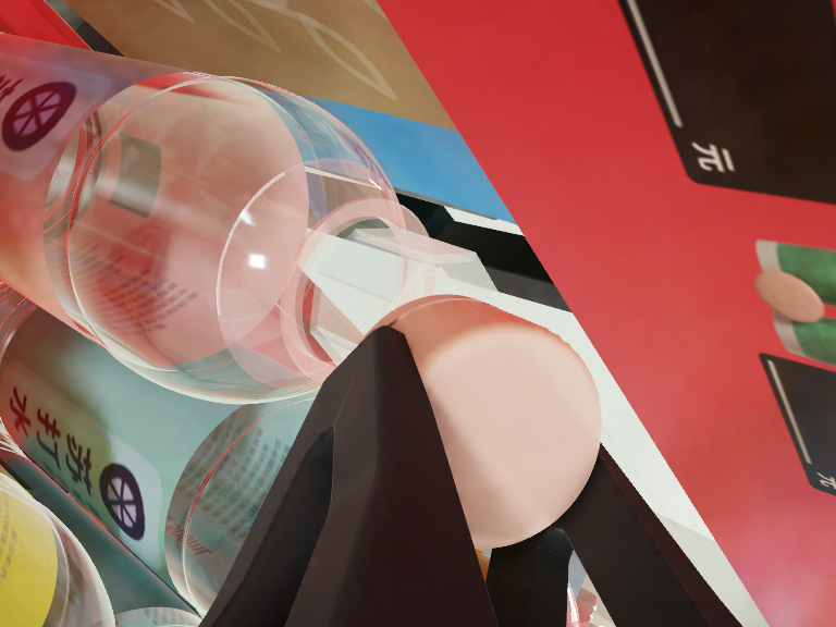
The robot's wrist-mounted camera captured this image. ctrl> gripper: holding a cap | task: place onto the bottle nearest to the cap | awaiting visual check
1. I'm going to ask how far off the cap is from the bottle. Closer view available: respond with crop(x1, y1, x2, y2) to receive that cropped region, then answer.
crop(190, 137, 680, 627)
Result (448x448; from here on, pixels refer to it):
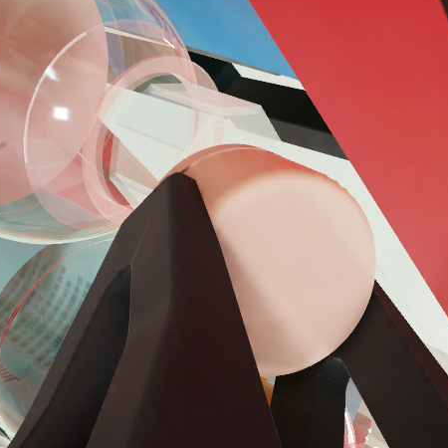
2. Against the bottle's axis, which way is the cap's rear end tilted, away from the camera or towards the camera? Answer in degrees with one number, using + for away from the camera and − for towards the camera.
-23
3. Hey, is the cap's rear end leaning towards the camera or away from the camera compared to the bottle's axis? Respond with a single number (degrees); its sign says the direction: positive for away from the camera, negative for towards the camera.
-23
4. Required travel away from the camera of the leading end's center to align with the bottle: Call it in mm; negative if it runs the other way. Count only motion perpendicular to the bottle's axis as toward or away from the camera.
+3.3
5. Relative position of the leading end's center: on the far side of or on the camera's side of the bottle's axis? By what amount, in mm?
camera's side, 3.3 mm
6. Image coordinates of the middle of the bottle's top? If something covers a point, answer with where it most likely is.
(230, 174)
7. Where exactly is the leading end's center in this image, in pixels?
(228, 239)
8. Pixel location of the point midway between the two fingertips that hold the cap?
(246, 241)
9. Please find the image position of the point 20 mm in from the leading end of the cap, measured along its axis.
(285, 276)
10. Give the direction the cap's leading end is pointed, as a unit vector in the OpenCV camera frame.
[-0.36, -0.17, 0.92]
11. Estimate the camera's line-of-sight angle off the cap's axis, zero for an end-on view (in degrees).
27°
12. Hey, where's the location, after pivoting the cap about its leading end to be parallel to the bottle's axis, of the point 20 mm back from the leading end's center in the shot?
(328, 287)
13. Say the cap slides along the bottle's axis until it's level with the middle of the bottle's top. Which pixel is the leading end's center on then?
(194, 222)
